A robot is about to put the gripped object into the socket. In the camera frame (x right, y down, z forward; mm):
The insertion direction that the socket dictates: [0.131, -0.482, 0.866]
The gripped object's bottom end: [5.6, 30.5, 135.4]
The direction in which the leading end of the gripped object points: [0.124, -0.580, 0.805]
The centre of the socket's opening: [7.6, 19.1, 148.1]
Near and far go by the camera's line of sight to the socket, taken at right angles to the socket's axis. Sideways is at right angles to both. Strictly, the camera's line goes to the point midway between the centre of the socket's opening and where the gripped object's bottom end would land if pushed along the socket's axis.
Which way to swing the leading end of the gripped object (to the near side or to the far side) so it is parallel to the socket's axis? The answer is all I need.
far side
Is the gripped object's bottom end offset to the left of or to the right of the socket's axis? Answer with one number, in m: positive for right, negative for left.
0.0005
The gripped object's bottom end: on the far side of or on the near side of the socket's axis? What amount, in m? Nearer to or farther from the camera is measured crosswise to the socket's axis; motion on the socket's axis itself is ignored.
0.0037 m to the far side
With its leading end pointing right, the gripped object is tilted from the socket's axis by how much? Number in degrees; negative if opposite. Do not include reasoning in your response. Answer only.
-1.0
